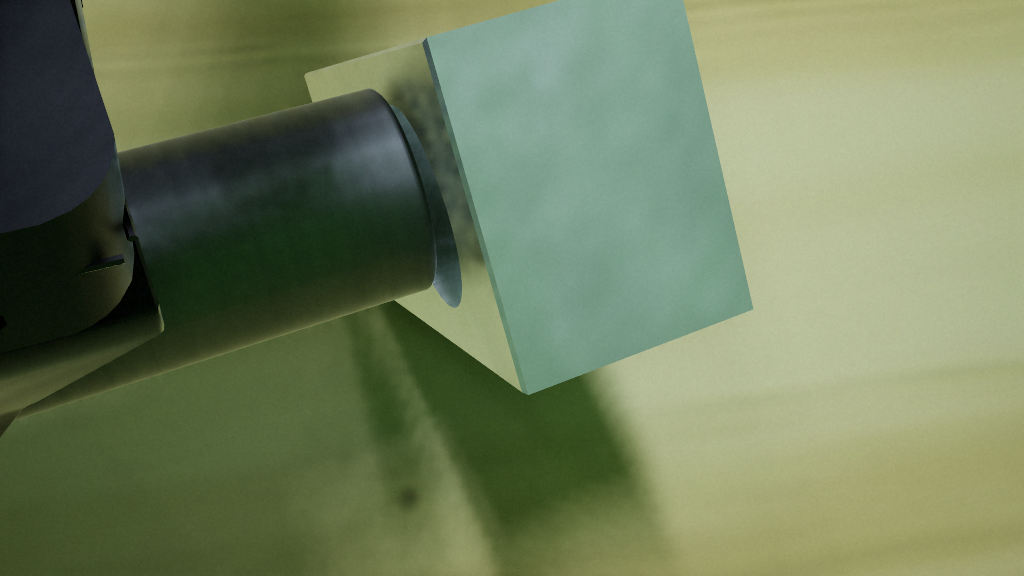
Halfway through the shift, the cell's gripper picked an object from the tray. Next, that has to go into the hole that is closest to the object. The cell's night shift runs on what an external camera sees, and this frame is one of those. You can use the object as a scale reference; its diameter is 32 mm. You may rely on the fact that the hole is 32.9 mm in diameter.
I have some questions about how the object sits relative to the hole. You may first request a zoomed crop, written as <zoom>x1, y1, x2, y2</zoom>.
<zoom>40, 0, 530, 490</zoom>
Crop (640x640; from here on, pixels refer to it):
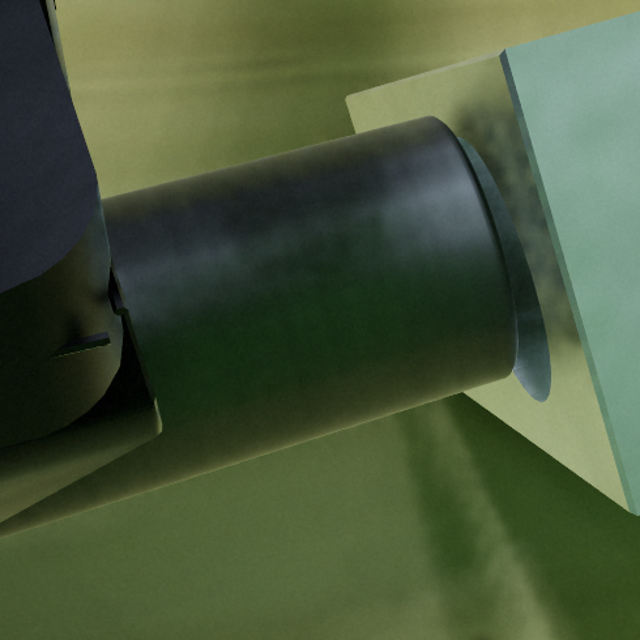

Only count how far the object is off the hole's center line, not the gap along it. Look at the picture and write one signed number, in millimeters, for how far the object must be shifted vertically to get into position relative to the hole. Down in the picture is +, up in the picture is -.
+3.7 mm

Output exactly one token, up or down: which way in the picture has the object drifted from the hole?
up

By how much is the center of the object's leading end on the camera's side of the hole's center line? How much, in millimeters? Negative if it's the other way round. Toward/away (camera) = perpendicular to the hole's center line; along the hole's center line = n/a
0.6

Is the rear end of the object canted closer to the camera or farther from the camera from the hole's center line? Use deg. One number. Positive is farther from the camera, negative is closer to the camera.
-2

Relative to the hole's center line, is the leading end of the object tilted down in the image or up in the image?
Down

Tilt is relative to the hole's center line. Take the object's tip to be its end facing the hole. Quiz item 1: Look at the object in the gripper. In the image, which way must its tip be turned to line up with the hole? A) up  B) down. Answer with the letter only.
A

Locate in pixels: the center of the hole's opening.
[497, 271]

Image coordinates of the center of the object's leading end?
[469, 247]

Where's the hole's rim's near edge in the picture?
[527, 263]

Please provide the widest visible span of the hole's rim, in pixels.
278

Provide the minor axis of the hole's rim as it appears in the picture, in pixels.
56

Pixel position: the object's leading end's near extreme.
[500, 236]

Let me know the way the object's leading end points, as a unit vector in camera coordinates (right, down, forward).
[0.91, -0.30, 0.29]

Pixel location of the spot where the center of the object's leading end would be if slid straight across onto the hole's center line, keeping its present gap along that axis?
[478, 277]

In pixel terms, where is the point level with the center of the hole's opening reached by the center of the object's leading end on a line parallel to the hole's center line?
[489, 241]
